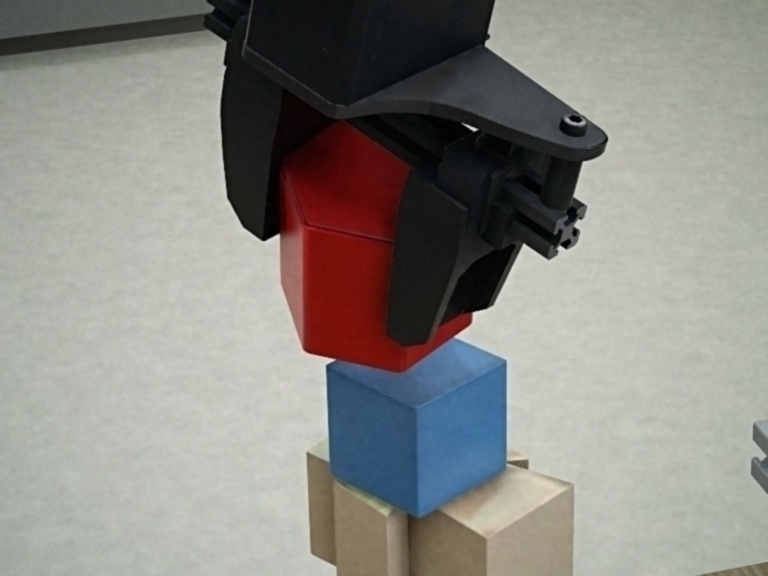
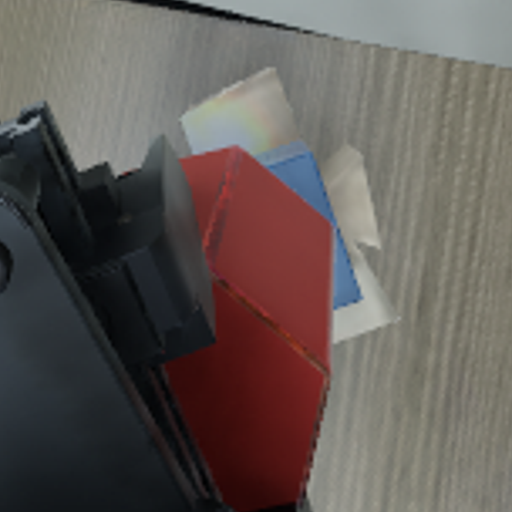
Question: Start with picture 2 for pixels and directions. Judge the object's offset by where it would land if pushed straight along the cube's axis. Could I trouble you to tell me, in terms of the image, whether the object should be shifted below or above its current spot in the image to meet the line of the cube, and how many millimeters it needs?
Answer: Below, 2 mm
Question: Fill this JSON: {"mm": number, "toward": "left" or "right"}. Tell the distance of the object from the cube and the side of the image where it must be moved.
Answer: {"mm": 9, "toward": "right"}
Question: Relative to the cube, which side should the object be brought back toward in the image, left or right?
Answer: Right
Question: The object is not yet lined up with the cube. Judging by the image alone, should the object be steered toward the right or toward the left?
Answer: Toward the right
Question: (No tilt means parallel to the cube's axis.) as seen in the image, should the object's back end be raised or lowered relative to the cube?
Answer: it should be raised.
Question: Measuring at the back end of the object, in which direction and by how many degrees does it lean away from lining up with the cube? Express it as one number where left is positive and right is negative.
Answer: +6°
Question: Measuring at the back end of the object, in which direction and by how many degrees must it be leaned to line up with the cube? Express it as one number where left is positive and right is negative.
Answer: -6°
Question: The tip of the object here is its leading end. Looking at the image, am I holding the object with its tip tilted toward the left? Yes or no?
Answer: No
